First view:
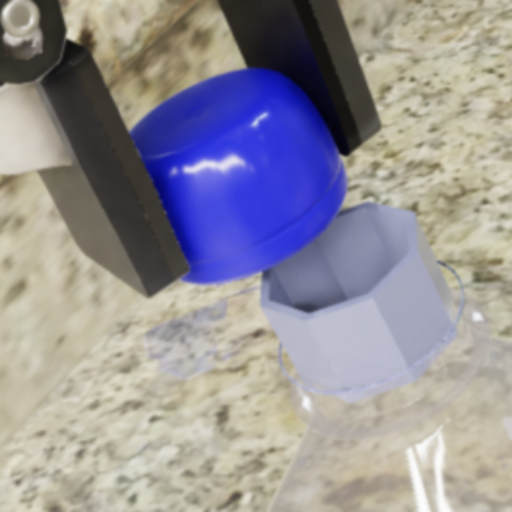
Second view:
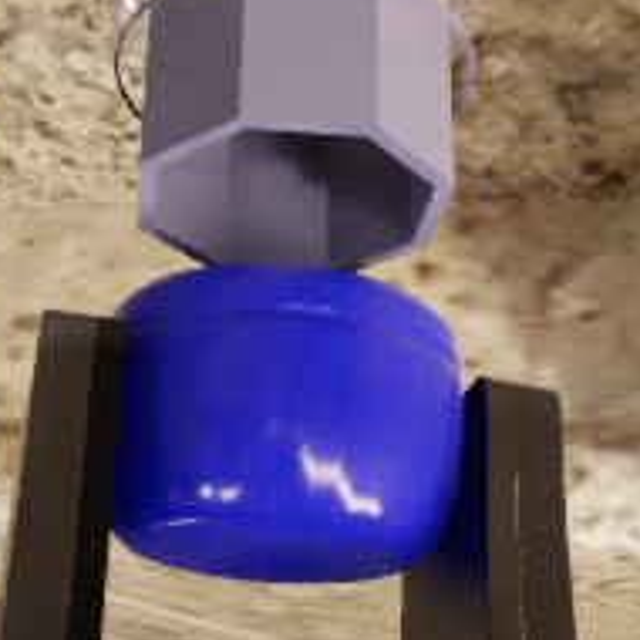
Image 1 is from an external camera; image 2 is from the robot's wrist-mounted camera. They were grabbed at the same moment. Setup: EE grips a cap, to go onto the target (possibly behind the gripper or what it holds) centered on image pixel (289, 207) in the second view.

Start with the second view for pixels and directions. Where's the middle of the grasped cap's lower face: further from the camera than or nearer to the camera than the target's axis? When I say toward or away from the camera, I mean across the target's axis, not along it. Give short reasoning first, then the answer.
The second view: leading end at (282, 330), target at (289, 207)
The first view: leading end at (258, 225), target at (337, 257)
Let g be the gap along the axis, d the offset away from the second view's camera, and s the offset to the right in the second view
s ≈ -0.4 mm
In the second view it looks 10.9 mm out along the axis: 0.86 g + 0.51 d = 10.9
In the first view it looks -8.5 mm across the axis (right is positive): -0.59 d - 0.81 s = -8.5
Solving: g = 3.8 mm, d = 15.0 mm
So: further
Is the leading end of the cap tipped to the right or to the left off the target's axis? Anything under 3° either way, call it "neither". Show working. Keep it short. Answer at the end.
Leading end at (282, 330)
20 mm back along its center line: (268, 549)
If it were straight, that would be at (277, 545)
The difference has a component of 9.1 px to the left
At about 11.9 px/mm, that's 9.1 / 11.9 = 0.8 mm
Its tail end leans asin(0.8 / 20) = 2° that way, so its leading end points to the right
So: neither
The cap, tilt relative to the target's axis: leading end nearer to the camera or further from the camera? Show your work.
If it were straight, the cap would be seen about 65° from end-on
It's seen about 69° from end-on
Its tail end leans 69 - 65 = 4° further from the camera, so its leading end points nearer to the camera
So: nearer
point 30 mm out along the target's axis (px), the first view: (252, 89)
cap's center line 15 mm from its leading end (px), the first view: (214, 143)
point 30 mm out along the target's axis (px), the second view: (281, 566)
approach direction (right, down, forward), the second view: [0.04, -0.90, 0.42]
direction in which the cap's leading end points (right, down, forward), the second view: [0.08, -0.93, 0.36]
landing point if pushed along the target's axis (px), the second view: (283, 290)
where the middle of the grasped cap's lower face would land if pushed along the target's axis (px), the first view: (269, 244)
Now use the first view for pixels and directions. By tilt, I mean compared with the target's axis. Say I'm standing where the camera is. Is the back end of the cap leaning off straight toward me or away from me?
Away
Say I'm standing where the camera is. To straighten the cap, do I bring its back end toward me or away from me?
Toward
